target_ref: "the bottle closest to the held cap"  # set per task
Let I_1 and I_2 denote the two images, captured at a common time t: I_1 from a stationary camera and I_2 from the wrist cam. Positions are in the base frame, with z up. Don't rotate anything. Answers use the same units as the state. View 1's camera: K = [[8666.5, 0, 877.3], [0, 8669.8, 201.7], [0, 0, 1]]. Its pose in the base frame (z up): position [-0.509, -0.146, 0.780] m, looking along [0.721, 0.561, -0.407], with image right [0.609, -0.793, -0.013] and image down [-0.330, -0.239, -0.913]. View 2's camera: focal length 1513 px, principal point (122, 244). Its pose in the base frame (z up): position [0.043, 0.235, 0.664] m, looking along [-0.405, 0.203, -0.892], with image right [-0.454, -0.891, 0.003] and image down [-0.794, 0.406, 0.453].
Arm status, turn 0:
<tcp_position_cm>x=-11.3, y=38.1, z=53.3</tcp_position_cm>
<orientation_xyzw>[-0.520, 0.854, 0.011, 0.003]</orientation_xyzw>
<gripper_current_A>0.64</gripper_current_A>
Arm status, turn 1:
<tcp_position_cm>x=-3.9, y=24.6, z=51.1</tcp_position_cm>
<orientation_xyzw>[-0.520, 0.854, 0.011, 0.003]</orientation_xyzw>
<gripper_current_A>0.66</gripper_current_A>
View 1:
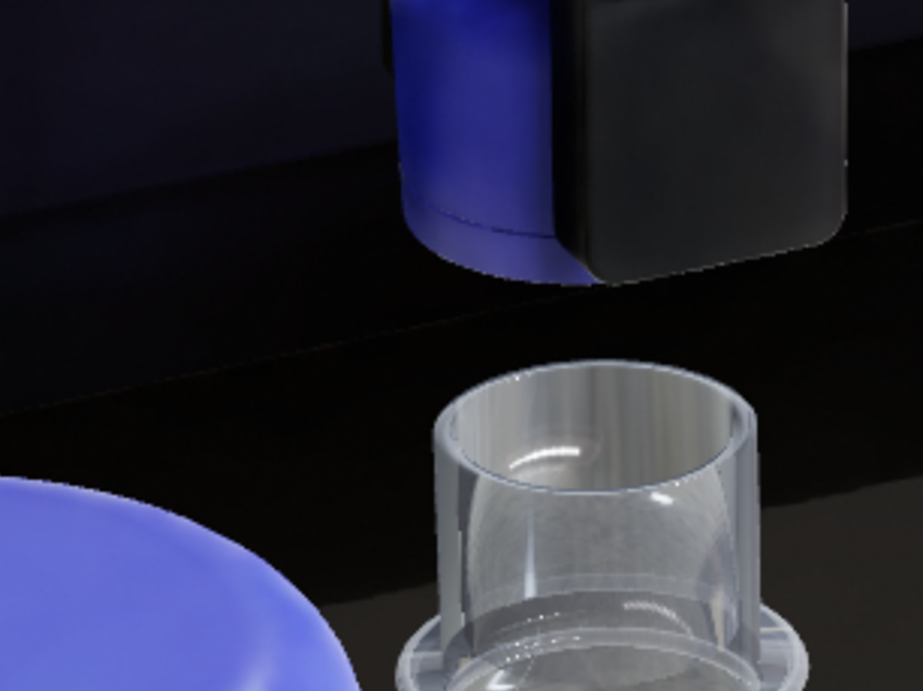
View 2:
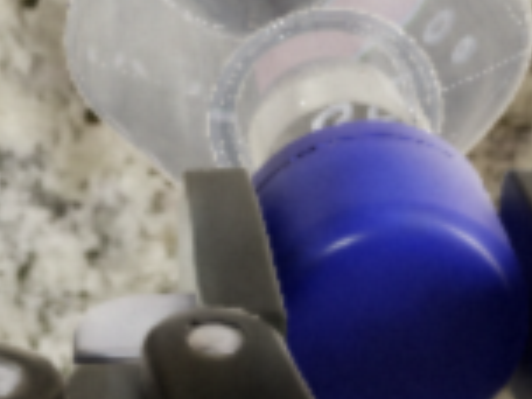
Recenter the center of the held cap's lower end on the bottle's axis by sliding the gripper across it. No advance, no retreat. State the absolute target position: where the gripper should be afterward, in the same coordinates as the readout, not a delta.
x=-4.1, y=24.6, z=51.1

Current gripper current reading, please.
0.66 A

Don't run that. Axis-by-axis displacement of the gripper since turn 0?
x=7.4, y=-13.5, z=-2.2

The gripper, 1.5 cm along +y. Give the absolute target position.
x=-3.9, y=26.1, z=51.1
